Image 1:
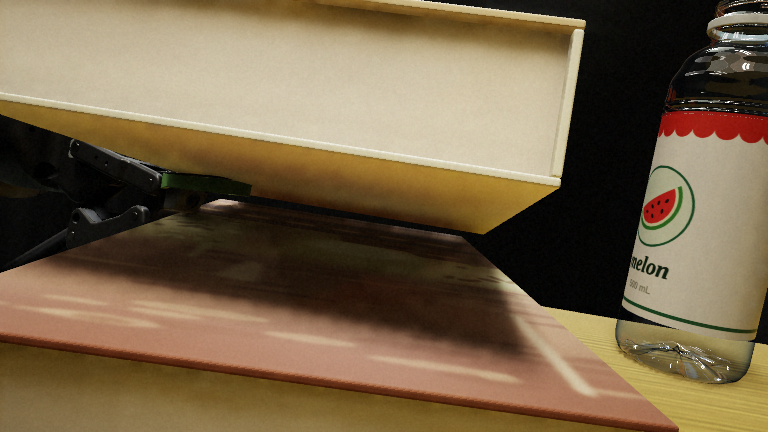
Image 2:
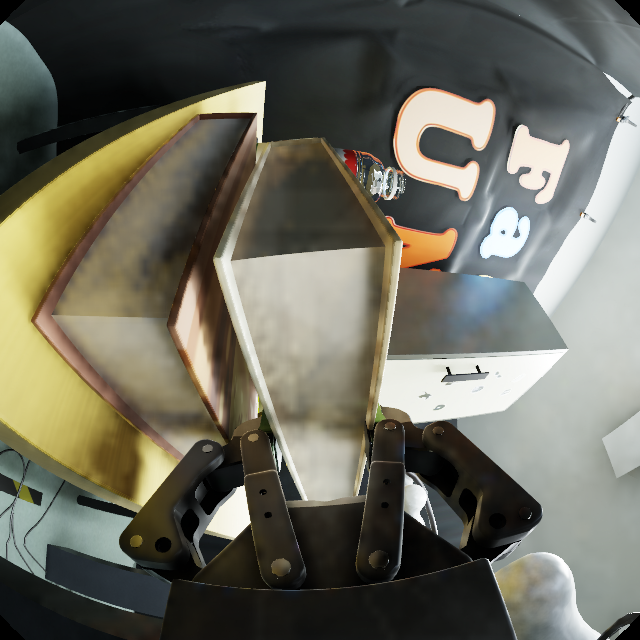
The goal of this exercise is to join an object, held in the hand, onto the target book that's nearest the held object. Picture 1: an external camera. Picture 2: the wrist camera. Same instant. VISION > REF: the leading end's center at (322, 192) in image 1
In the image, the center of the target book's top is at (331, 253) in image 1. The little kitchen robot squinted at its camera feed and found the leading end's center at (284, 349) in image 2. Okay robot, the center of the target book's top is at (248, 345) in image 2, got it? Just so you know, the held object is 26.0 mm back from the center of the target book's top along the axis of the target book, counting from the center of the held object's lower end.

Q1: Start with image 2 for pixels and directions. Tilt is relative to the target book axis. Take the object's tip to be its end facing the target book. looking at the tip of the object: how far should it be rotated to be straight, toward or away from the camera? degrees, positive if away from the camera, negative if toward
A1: -7°
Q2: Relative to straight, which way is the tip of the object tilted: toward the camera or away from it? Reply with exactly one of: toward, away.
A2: away
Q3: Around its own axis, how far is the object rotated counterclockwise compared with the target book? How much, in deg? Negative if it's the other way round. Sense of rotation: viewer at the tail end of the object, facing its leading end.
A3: -10
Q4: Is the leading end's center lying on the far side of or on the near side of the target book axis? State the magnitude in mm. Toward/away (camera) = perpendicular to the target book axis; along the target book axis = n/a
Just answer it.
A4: 12 mm to the near side
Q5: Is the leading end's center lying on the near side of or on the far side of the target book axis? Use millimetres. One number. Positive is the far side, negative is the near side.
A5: -12
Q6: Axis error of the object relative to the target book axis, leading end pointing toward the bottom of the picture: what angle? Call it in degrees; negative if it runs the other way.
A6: 6
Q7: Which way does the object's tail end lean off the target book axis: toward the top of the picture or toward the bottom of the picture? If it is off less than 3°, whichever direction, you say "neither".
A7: up
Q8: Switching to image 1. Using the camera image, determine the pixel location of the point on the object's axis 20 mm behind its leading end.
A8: (330, 150)
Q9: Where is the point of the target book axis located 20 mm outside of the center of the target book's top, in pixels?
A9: (337, 210)
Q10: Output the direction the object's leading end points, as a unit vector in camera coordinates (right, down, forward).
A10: [-0.17, 0.98, -0.06]
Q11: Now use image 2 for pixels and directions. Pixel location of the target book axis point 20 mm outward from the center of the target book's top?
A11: (276, 346)
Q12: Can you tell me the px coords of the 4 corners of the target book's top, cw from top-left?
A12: (257, 111), (259, 348), (257, 489), (175, 326)
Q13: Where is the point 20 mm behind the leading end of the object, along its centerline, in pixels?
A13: (314, 346)
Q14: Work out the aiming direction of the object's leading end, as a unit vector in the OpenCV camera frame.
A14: [-0.99, 0.10, -0.03]
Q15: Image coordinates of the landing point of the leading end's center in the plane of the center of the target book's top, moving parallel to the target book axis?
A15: (246, 348)
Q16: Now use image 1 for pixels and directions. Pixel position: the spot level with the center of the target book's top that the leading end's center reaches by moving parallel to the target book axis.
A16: (314, 247)
